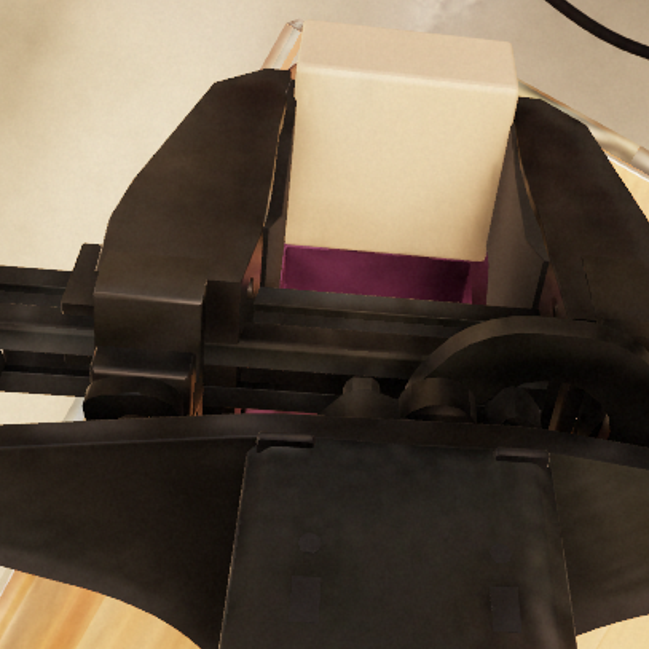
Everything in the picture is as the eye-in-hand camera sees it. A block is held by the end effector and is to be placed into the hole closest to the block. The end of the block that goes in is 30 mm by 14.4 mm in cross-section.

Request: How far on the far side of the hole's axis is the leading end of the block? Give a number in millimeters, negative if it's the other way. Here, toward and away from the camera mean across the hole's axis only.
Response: 0.3
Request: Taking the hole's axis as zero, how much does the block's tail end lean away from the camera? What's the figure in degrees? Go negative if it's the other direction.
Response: 7
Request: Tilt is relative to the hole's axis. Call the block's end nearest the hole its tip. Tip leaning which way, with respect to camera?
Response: Toward the camera.
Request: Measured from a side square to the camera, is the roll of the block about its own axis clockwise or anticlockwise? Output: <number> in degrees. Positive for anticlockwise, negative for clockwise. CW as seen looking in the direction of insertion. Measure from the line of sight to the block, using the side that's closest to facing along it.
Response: 4
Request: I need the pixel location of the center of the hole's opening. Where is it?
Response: (377, 288)
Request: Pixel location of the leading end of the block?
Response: (385, 226)
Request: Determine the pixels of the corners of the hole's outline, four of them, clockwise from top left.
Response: (285, 246), (470, 262), (472, 332), (276, 317)
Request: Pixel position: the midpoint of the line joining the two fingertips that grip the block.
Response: (396, 145)
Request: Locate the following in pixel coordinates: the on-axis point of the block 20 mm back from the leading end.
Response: (400, 116)
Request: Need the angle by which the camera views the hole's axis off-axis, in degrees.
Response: 42°
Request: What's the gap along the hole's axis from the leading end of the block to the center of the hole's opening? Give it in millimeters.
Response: 13.9 mm
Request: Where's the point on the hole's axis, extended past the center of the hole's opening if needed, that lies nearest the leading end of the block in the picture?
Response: (386, 228)
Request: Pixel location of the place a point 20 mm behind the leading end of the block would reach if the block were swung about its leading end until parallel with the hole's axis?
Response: (399, 127)
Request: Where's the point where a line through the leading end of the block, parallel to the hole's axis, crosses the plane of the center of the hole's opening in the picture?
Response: (376, 286)
